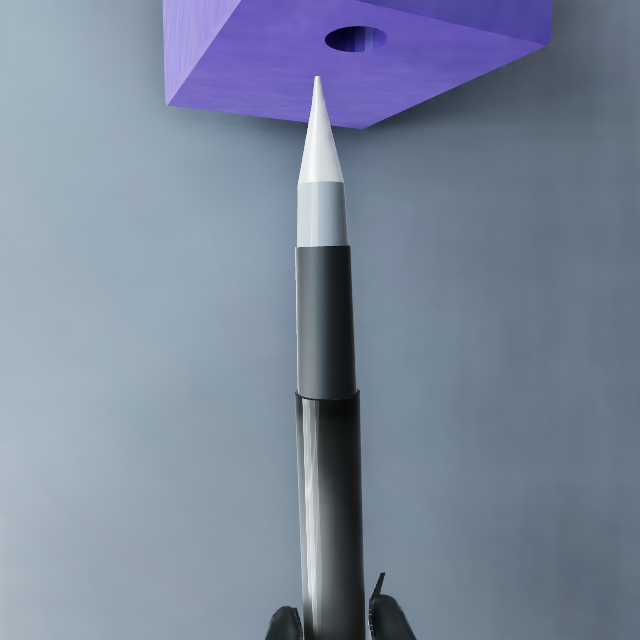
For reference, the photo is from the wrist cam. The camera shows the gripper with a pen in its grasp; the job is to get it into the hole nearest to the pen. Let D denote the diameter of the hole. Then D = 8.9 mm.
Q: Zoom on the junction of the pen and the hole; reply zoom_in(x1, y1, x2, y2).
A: zoom_in(110, 0, 490, 380)
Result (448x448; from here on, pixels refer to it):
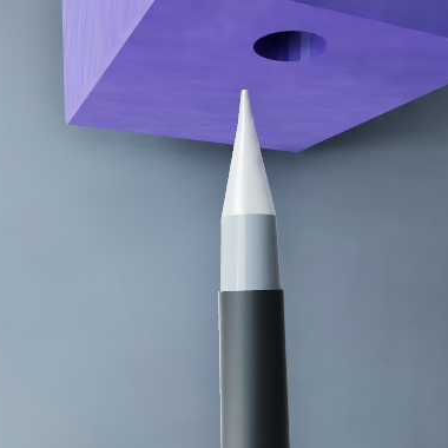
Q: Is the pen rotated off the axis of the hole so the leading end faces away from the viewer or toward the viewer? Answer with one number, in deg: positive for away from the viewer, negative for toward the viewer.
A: -1
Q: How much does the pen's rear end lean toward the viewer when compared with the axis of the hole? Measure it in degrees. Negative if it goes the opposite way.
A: -1
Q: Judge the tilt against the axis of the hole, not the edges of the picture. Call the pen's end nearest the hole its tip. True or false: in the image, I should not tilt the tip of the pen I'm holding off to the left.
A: True
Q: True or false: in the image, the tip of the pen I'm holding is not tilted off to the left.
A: False
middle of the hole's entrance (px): [290, 46]
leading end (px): [244, 90]
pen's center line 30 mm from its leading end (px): [252, 338]
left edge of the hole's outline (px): [252, 47]
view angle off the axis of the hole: 69°
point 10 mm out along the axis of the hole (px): [290, 132]
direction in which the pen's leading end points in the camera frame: [-0.03, -0.99, -0.12]
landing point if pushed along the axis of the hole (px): [244, 47]
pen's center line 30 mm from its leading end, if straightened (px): [245, 338]
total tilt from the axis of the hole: 2°
